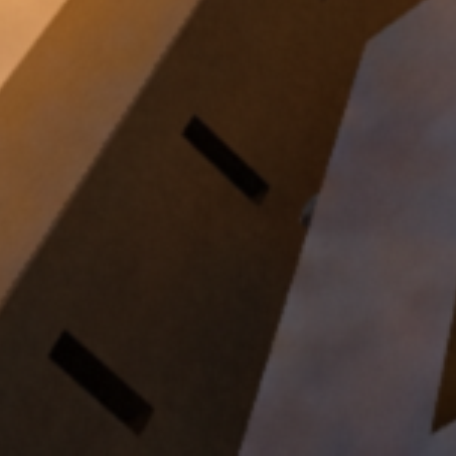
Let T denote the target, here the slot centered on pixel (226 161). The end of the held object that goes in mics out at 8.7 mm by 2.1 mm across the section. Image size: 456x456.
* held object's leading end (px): (320, 233)
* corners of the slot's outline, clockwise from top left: (193, 113), (270, 186), (259, 208), (181, 134)
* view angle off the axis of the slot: 46 degrees
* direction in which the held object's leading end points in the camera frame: [-0.69, 0.55, 0.47]
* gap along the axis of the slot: 4 mm
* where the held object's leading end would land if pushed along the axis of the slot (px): (290, 250)
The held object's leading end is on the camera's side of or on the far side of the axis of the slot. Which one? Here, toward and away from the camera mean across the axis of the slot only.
far side
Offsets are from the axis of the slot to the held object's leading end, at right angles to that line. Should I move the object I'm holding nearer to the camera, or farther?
I should move it nearer.
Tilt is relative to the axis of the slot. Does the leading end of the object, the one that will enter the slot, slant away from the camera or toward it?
toward
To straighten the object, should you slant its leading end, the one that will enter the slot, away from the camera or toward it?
away
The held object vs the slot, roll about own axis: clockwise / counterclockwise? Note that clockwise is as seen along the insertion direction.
counterclockwise
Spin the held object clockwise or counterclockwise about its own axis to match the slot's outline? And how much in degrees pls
clockwise, 5 degrees
